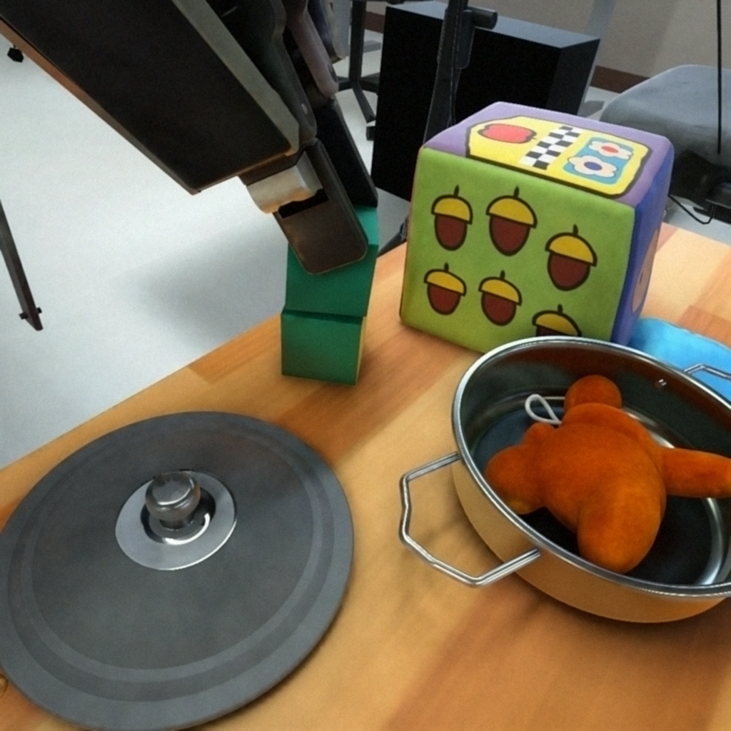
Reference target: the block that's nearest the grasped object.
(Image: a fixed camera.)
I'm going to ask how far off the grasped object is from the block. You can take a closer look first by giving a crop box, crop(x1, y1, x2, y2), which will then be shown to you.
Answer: crop(220, 210, 410, 400)
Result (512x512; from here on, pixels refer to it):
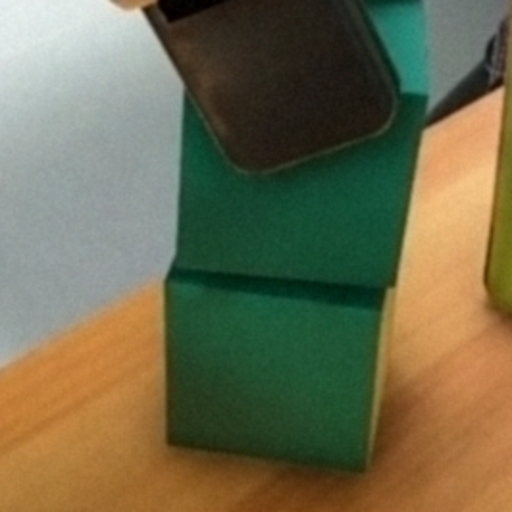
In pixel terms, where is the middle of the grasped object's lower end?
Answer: [290, 214]
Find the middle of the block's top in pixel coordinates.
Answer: [290, 235]
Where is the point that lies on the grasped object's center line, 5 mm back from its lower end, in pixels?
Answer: [293, 183]
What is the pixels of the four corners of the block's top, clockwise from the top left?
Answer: [208, 166], [408, 193], [383, 313], [161, 282]
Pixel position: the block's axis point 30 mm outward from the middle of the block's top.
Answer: [300, 36]
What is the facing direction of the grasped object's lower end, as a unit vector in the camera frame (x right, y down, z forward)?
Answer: [-0.14, 0.73, 0.67]
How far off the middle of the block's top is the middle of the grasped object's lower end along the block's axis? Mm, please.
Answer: 3.2 mm
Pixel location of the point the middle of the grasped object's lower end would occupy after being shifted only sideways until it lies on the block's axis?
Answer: [291, 216]
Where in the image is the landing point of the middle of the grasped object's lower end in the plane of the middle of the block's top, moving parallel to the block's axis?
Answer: [289, 233]
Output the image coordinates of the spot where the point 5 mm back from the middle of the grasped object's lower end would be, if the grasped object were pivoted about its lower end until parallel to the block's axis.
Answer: [291, 183]
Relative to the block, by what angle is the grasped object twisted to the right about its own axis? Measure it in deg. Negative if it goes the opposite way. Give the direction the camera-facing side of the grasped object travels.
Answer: 8
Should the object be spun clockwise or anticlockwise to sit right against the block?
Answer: clockwise
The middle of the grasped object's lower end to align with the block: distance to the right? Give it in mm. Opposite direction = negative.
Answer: 0.3
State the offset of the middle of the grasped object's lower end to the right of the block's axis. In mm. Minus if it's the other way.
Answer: -0.3
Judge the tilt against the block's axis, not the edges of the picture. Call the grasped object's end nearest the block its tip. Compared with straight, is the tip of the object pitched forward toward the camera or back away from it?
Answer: The tip is pitched back away from the camera.
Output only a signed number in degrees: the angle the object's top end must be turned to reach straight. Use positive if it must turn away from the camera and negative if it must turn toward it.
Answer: 2
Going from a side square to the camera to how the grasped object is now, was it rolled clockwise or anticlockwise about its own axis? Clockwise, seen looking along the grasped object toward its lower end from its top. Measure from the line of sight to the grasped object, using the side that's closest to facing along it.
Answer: anticlockwise
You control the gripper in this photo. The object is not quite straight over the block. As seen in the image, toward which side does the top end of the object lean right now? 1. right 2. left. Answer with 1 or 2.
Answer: 1
